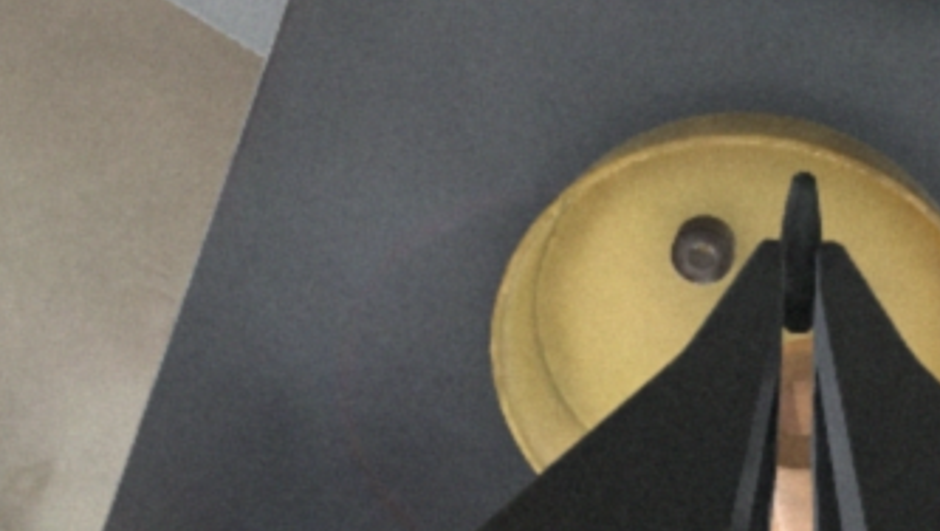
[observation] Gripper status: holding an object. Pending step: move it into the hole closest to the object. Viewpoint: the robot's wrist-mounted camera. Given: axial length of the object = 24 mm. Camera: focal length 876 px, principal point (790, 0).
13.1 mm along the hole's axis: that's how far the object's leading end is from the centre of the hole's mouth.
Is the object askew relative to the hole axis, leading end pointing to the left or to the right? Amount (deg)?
8° left
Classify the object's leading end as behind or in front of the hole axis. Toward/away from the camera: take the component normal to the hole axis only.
Behind
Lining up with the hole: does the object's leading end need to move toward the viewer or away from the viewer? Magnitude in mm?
2.9 mm toward
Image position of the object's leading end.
(798, 321)
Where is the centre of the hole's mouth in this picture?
(804, 406)
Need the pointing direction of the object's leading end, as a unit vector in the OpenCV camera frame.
[-0.02, 0.89, 0.46]
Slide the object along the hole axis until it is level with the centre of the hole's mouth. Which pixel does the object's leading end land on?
(809, 387)
